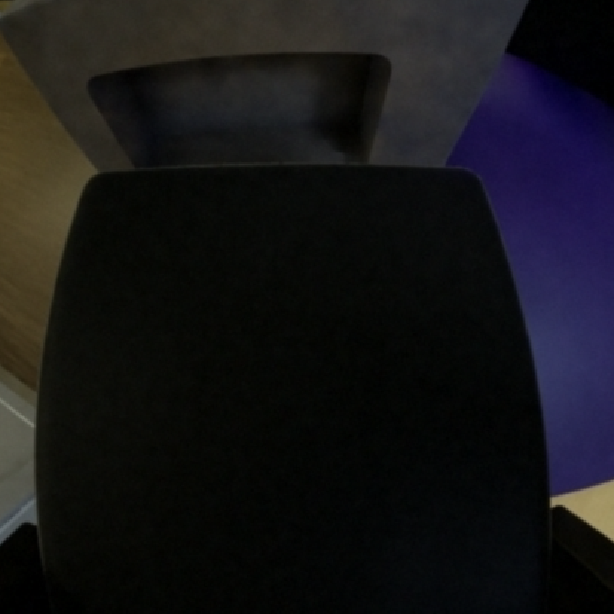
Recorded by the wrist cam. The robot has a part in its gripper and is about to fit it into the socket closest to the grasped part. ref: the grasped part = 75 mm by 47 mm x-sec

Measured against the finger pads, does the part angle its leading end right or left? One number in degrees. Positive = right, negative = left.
-1
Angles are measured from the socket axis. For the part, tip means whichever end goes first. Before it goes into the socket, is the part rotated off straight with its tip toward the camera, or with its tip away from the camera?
It's rotated with its tip away from the camera.
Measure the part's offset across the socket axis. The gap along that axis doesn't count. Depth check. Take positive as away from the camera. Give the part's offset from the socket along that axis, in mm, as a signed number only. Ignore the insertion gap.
-3.3
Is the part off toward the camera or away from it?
toward
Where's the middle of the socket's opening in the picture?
(239, 126)
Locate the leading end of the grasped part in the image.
(283, 224)
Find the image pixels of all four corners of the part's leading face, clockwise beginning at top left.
(90, 166), (474, 161), (409, 262), (160, 267)
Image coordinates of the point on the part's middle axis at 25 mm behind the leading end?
(285, 337)
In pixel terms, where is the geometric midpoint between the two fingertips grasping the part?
(295, 570)
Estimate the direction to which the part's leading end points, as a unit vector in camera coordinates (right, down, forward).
[-0.05, -0.87, 0.50]
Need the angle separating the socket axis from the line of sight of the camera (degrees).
48
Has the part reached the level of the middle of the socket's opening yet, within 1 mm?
No
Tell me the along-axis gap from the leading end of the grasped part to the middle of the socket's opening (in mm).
31.1
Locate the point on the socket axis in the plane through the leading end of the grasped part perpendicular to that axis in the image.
(230, 229)
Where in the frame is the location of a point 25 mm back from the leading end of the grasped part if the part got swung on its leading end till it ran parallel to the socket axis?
(285, 339)
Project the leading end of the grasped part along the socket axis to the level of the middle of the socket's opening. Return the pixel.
(283, 120)
